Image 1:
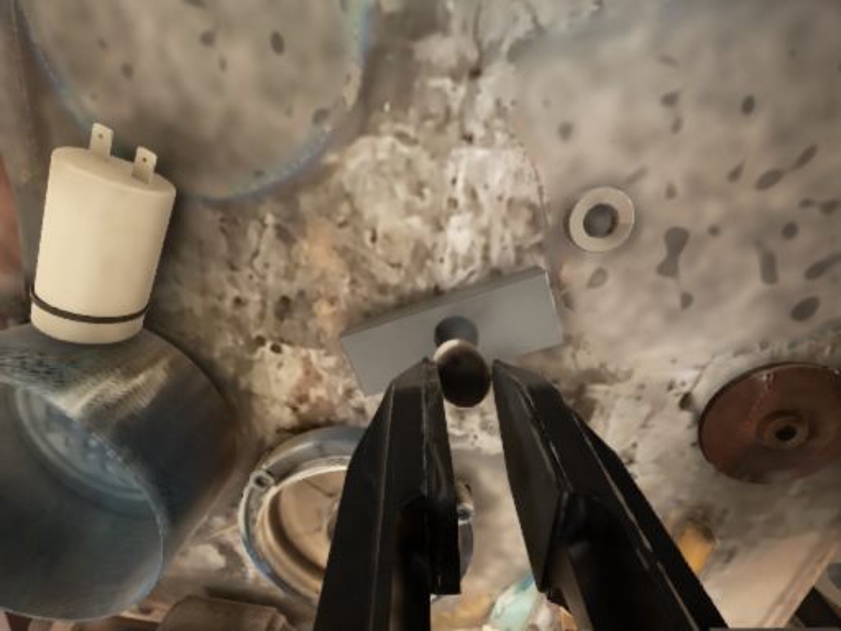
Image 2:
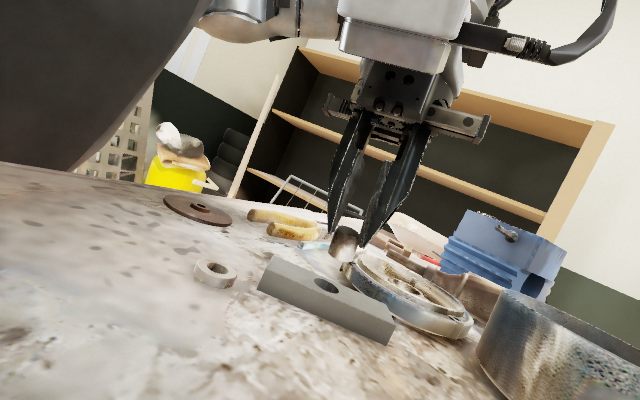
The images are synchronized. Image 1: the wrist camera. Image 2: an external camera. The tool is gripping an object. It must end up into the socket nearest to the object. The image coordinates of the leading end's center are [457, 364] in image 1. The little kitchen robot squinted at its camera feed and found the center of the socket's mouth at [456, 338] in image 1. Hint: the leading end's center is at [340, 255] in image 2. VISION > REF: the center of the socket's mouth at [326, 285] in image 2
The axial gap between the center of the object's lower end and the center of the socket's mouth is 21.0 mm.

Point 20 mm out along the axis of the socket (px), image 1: [457, 361]
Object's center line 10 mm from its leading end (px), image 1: [460, 374]
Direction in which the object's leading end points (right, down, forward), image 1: [0.02, -0.14, 0.99]
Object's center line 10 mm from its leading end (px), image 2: [345, 240]
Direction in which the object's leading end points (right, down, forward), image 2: [-0.29, 0.93, 0.24]
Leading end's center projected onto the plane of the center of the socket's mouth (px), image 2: [326, 285]
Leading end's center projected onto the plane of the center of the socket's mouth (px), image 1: [456, 340]
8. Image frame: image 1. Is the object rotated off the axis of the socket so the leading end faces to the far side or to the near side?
Far side
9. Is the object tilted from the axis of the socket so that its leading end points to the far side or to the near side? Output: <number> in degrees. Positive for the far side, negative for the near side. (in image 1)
10
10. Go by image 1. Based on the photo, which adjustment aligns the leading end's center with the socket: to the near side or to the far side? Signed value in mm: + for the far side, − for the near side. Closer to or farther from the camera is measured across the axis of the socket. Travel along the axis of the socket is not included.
-0.8
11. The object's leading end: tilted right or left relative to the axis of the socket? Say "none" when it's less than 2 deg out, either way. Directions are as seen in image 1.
Left
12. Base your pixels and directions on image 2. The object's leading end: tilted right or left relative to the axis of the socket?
Right
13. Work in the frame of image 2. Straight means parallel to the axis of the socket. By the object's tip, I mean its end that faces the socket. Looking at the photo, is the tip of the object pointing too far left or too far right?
It's pointing too far right.
